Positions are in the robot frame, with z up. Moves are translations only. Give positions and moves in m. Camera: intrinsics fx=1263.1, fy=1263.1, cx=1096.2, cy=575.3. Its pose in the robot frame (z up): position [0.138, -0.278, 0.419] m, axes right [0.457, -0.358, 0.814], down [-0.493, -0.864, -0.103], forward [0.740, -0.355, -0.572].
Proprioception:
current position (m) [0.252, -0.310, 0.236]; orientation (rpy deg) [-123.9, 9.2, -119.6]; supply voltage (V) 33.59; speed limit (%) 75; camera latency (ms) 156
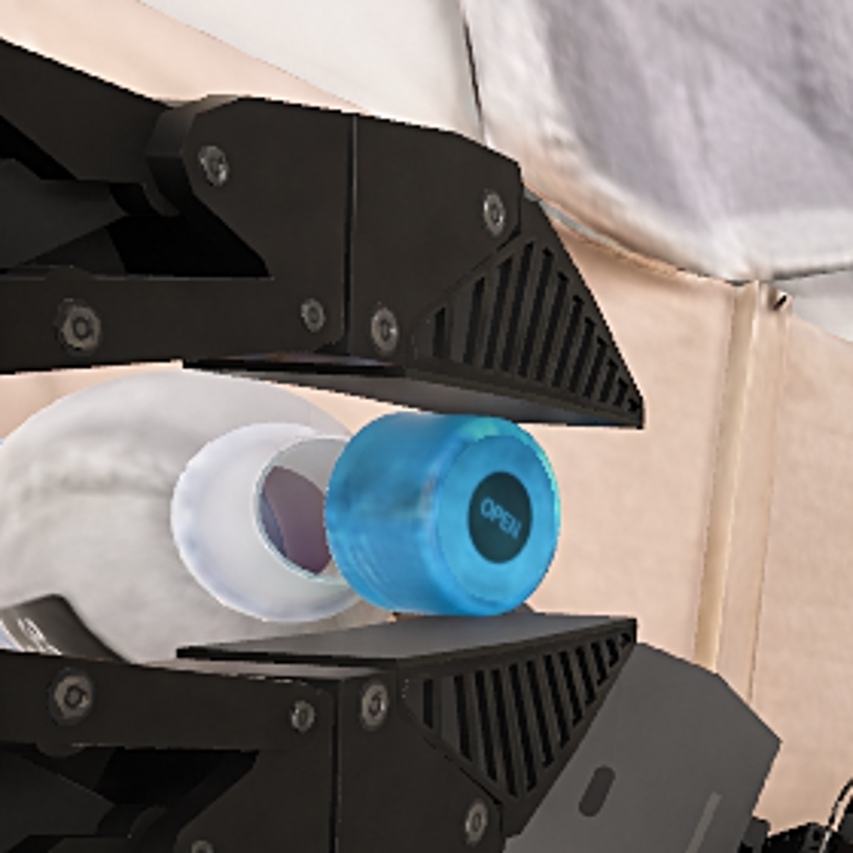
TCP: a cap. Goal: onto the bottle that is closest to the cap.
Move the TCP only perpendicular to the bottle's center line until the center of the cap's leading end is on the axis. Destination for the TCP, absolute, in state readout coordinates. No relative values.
[0.250, -0.306, 0.236]
